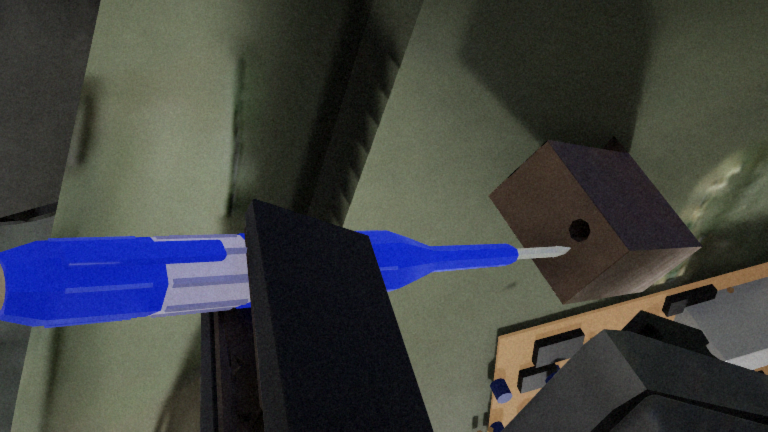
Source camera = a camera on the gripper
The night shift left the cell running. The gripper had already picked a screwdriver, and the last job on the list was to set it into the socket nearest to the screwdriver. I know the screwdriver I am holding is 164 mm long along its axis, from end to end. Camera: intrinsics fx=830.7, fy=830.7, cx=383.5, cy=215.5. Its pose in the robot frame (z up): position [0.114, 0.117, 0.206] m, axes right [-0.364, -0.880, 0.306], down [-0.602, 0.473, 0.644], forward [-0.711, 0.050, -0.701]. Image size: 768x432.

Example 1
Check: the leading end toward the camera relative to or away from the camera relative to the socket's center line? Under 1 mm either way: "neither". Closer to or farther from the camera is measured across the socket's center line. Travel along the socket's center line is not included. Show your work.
Leading end at (568, 250), socket at (579, 230)
Gap along the axis ≈ 1.5 mm
Pushed straight in, it lands at (570, 250)
Its miss has a component of 9.8 px away from the camera
Scale that way ≈ 3.17 px/mm
Offset = 9.8 / 3.17 = 3.1 mm
Answer: away
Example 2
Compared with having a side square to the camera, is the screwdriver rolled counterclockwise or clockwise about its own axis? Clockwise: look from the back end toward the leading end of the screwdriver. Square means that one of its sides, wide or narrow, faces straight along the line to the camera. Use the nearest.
counterclockwise
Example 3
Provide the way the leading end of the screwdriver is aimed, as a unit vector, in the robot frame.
[-0.75, -0.59, -0.28]
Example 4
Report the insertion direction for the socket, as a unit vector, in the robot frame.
[-0.79, -0.51, -0.35]
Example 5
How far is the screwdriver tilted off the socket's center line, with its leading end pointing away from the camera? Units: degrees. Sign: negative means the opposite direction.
-7
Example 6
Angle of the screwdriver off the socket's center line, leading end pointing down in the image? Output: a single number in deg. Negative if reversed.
0
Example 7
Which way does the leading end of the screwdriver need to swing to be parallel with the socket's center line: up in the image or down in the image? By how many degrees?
0 deg
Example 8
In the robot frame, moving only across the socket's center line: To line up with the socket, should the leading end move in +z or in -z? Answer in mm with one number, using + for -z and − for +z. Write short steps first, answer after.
Move down in the image ≈ -5.8 mm, along [-0.59, 0.44, 0.68]
Move away from the camera ≈ -3.1 mm, along [-0.19, 0.74, -0.65]
z: -5.8 × 0.68 + -3.1 × -0.65 = -1.9 mm
Answer: 1.9
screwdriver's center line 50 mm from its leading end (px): (456, 257)
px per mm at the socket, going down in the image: 3.4
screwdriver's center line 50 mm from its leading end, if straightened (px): (475, 255)
